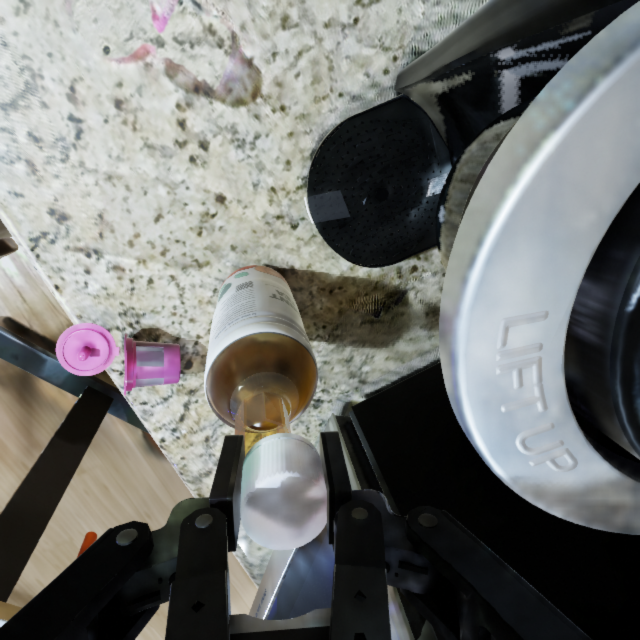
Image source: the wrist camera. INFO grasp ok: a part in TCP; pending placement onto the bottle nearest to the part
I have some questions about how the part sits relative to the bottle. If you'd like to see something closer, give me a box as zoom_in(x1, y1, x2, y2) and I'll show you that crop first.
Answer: zoom_in(160, 330, 390, 560)
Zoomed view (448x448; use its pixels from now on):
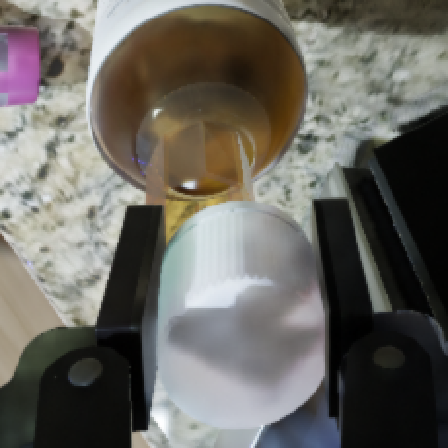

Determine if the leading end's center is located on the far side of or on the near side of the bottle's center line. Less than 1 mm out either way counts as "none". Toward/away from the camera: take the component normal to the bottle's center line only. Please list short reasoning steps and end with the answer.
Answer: Leading end at (237, 269), bottle at (202, 219)
Gap along the axis ≈ 26.4 mm
Pushed straight on, it lands at (227, 188)
Its miss has a component of 26.4 px to the near side
Scale that way ≈ 3.59 px/mm
Offset = 26.4 / 3.59 = 7.4 mm
Answer: near side

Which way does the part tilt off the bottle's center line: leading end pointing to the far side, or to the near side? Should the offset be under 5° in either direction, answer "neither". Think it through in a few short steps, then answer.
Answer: Leading end at (237, 269)
20 mm back along its center line: (245, 339)
If it were straight, that would be at (248, 349)
The difference has a component of 10.0 px to the near side
At about 4.35 px/mm, that's 10.0 / 4.35 = 2.3 mm
Its back end leans asin(2.3 / 20) = 7° that way, so its leading end points to the far side
Answer: far side

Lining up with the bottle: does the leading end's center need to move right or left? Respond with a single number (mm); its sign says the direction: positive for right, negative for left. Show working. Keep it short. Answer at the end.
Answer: Leading end at (237, 269), bottle at (202, 219)
Gap along the axis ≈ 26.4 mm
Pushed straight on, it lands at (227, 188)
Its miss has a component of 28.3 px right
Scale that way ≈ 4.41 px/mm
Offset = 28.3 / 4.41 = 6.4 mm
Answer: -6.4
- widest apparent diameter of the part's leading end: 155 px
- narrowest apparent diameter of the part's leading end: 133 px
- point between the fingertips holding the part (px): (241, 235)
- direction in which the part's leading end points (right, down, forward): [-0.16, -0.26, 0.95]
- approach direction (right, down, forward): [-0.17, -0.36, 0.91]
